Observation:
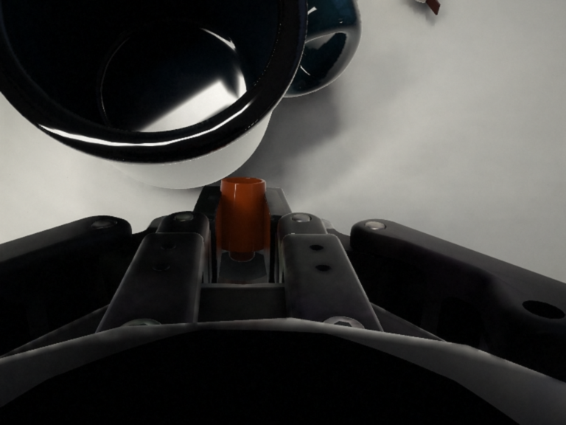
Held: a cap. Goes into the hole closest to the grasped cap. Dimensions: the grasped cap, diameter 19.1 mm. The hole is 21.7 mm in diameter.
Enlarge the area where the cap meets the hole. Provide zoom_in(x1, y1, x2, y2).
zoom_in(180, 170, 320, 310)
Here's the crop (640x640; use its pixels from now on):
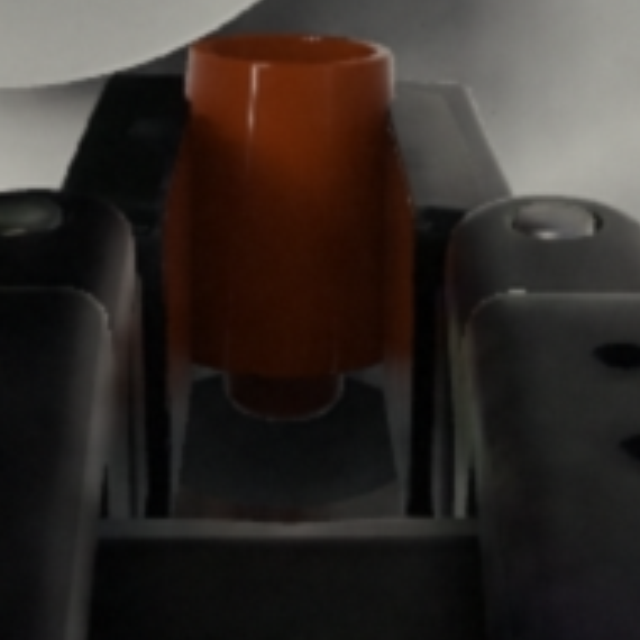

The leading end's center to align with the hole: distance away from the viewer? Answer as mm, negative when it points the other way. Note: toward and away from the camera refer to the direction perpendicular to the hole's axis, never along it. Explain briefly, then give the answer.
Leading end at (283, 405), hole at (282, 432)
Gap along the axis ≈ 1.6 mm
Pushed straight in, it lands at (282, 422)
Its miss has a component of 9.8 px away from the viewer
Scale that way ≈ 6.37 px/mm
Offset = 9.8 / 6.37 = 1.5 mm
Final answer: -1.5

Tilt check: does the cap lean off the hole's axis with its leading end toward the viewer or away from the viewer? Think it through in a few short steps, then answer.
Leading end at (283, 405)
20 mm back along its center line: (288, 158)
If it were straight, that would be at (291, 171)
The difference has a component of 17.2 px away from the viewer
At about 4.94 px/mm, that's 17.2 / 4.94 = 3.5 mm
Its rear end leans asin(3.5 / 20) = 10° that way, so its leading end points toward the viewer
Final answer: Toward
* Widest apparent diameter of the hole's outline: 277 px
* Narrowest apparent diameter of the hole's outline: 139 px
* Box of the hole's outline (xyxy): [142, 367, 419, 507]
